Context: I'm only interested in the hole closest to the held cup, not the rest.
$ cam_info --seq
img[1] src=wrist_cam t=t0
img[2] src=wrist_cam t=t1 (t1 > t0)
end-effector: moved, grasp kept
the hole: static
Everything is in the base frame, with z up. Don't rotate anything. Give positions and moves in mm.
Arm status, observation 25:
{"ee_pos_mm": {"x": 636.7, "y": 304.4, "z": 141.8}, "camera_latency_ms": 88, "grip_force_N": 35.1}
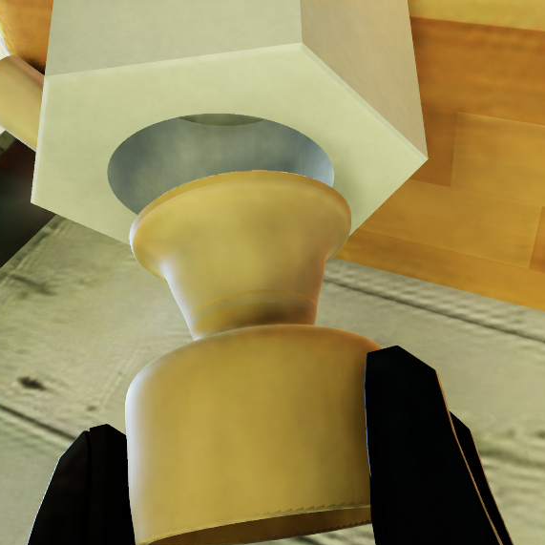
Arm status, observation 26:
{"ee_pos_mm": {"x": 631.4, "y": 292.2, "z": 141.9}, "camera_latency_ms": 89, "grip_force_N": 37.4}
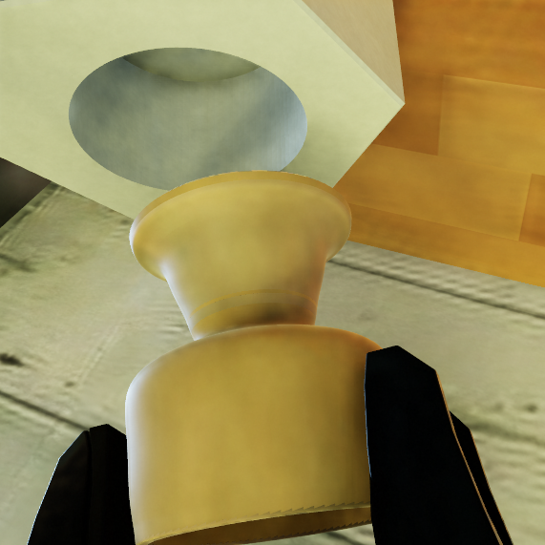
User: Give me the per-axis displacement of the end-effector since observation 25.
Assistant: {"x": -5.3, "y": -12.2, "z": 0.1}

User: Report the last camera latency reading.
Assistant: 89 ms

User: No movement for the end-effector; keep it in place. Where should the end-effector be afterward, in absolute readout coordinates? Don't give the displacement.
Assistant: {"x": 631.4, "y": 292.2, "z": 141.9}
